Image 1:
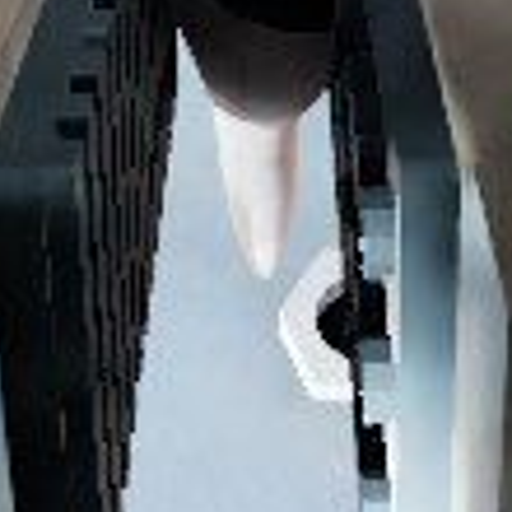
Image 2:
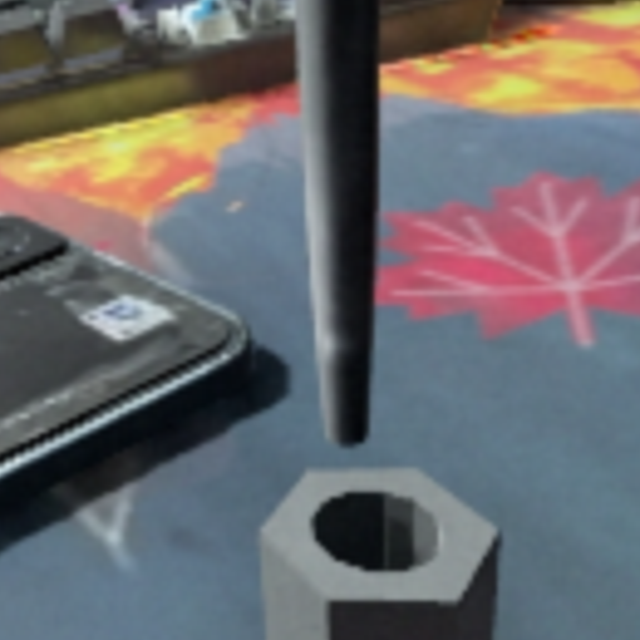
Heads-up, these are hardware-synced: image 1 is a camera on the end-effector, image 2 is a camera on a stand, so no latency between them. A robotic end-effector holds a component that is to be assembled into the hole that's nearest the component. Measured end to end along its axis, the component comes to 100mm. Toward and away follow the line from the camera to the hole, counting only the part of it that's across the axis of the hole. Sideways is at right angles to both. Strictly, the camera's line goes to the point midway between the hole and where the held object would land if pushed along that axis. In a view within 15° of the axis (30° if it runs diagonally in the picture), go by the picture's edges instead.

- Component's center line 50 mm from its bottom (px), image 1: (259, 164)
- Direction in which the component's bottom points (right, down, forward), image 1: [0.00, 0.37, 0.93]
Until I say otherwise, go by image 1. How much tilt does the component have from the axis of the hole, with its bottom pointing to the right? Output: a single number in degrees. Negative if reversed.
0
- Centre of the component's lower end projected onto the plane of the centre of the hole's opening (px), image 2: (346, 438)
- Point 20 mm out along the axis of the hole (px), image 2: (374, 302)
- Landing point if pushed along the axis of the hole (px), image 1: (265, 261)
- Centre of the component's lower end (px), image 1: (265, 261)
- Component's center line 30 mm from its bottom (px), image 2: (339, 103)
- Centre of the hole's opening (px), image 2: (375, 529)
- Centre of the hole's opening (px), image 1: (358, 317)
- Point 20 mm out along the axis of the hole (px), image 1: (366, 290)
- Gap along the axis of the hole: 0.5 mm
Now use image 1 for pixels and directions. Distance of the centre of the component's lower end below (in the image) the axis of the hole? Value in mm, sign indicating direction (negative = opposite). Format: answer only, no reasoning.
-6.1
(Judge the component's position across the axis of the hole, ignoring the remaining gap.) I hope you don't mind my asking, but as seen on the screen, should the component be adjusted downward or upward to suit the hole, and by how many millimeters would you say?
Downward, 6.1 mm
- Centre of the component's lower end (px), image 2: (345, 433)
